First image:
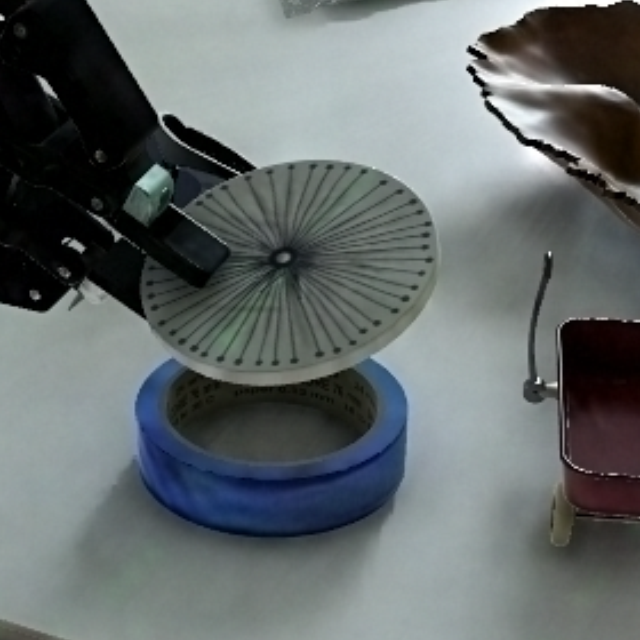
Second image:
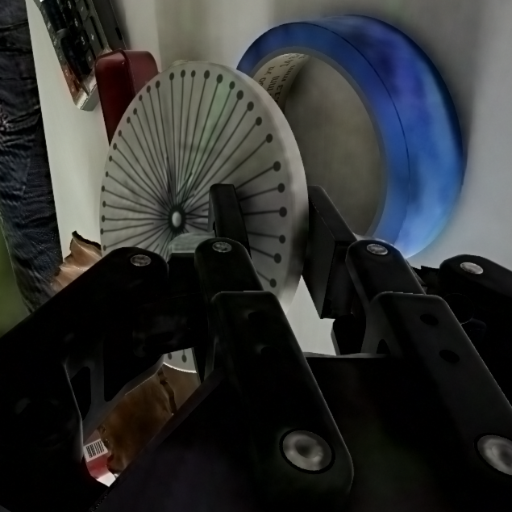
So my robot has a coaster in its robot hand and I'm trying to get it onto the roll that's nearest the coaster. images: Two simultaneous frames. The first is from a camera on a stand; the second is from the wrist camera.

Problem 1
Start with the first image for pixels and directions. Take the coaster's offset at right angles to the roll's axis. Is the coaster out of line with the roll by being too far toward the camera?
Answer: No
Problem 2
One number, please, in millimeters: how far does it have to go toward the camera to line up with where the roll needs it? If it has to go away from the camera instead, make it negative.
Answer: +10.0 mm
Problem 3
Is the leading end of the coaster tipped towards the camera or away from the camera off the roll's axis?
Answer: Away
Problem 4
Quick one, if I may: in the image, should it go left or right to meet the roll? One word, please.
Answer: left
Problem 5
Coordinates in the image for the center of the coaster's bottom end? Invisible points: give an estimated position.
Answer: (290, 275)
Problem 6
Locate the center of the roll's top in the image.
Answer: (271, 402)
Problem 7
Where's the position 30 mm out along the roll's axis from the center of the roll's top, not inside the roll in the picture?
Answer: (271, 328)
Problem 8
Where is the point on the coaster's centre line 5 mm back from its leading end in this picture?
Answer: (288, 265)
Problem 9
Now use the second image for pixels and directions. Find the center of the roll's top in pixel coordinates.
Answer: (299, 157)
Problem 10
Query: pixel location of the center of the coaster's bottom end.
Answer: (192, 215)
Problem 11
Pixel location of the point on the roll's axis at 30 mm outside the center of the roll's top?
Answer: (232, 176)
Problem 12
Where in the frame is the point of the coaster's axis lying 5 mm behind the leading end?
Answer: (180, 215)
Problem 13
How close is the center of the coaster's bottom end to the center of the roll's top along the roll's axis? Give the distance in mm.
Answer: 45.2 mm
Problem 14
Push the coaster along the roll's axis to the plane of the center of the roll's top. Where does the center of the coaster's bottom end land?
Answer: (293, 184)
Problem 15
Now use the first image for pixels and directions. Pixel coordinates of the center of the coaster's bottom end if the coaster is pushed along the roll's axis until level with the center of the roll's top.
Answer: (289, 387)
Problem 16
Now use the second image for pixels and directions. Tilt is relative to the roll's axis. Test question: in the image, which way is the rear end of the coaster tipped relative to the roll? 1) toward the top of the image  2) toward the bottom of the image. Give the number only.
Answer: 1
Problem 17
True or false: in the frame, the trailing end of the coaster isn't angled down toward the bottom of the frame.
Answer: True
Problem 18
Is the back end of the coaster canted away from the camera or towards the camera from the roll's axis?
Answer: Towards
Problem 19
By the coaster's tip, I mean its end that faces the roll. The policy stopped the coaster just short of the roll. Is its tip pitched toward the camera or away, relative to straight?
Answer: Its tip is pitched away from the camera.
